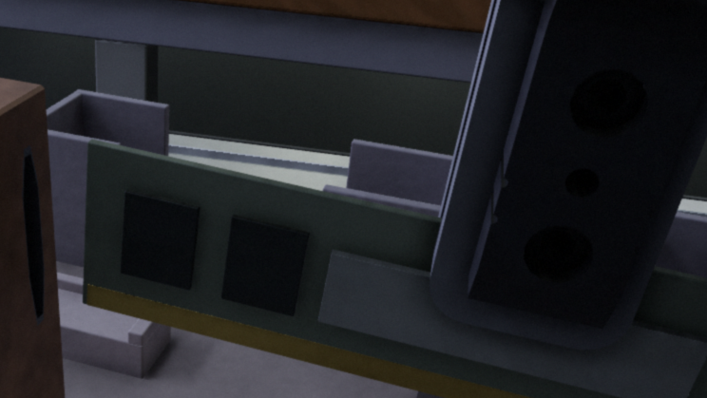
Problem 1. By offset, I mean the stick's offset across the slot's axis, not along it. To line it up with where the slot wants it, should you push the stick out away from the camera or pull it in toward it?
Push out
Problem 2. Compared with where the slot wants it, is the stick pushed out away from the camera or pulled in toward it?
Pulled in
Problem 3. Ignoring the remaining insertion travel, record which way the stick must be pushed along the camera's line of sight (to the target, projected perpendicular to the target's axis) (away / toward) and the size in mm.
Away, 2.4 mm
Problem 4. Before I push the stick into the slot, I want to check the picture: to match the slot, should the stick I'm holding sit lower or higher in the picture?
lower
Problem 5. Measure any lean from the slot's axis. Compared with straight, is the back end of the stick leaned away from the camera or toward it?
Away from the camera
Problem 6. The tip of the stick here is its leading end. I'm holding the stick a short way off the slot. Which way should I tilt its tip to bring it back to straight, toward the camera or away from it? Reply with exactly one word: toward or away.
away
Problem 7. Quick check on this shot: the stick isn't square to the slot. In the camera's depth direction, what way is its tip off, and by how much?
Toward the camera, 6°
